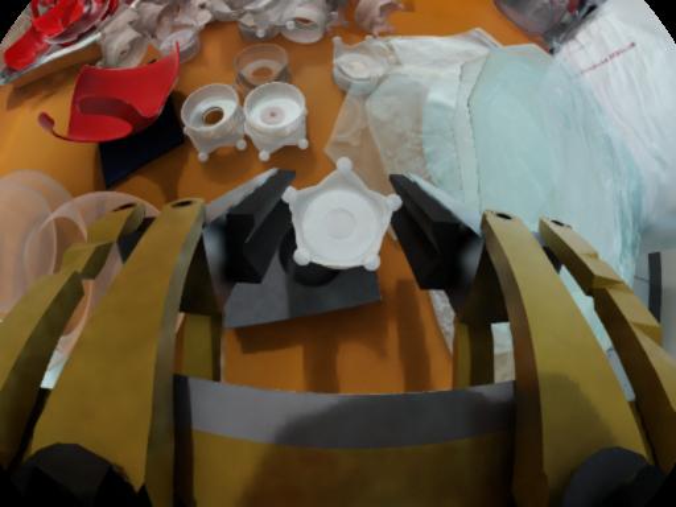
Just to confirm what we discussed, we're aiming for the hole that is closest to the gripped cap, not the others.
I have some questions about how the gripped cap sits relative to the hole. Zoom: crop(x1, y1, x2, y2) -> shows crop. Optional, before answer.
crop(250, 120, 440, 310)
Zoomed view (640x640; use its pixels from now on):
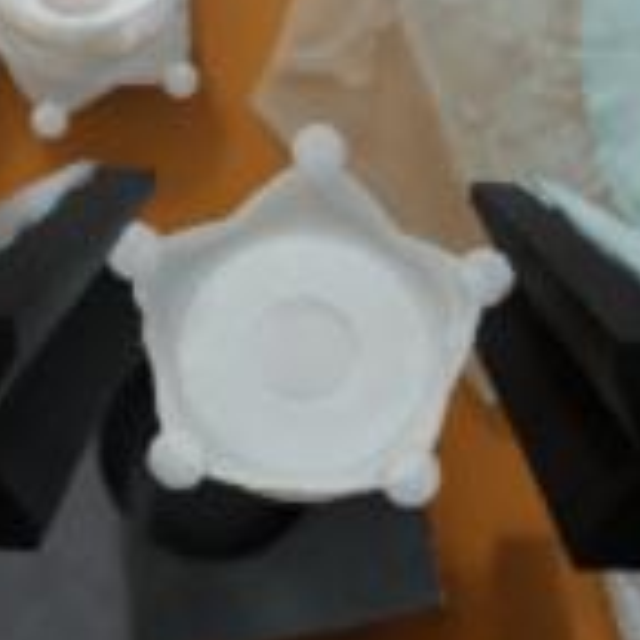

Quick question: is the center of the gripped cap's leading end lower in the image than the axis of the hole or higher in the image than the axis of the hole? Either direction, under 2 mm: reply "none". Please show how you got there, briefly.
Leading end at [303, 379], hole at [217, 440]
Gap along the axis ≈ 10.6 mm
Pushed straight in, it lands at [291, 391]
Its miss has a component of 50.9 px up in the image
Scale that way ≈ 6.01 px/mm
Offset = 50.9 / 6.01 = 8.5 mm
Answer: higher

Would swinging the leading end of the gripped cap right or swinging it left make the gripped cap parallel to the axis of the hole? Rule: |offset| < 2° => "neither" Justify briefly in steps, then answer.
Leading end at [303, 379]
30 mm back along its center line: [306, 311]
If it were straight, that would be at [345, 331]
The difference has a component of 38.3 px left
At about 7.95 px/mm, that's 38.3 / 7.95 = 4.8 mm
Its tail end leans asin(4.8 / 30) = 9° that way, so its leading end points right
Answer: left

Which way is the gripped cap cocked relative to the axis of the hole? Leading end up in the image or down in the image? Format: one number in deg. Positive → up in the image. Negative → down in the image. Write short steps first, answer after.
Leading end at [303, 379]
30 mm back along its center line: [306, 311]
If it were straight, that would be at [345, 331]
The difference has a component of 19.3 px up in the image
At about 7.8 px/mm, that's 19.3 / 7.8 = 2.5 mm
Its tail end leans asin(2.5 / 30) = 5° that way, so its leading end points down in the image
Answer: -5
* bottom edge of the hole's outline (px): [217, 562]
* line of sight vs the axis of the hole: 9°
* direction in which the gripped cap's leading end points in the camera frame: [-0.01, 0.21, 0.98]
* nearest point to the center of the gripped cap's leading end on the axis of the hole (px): [223, 431]
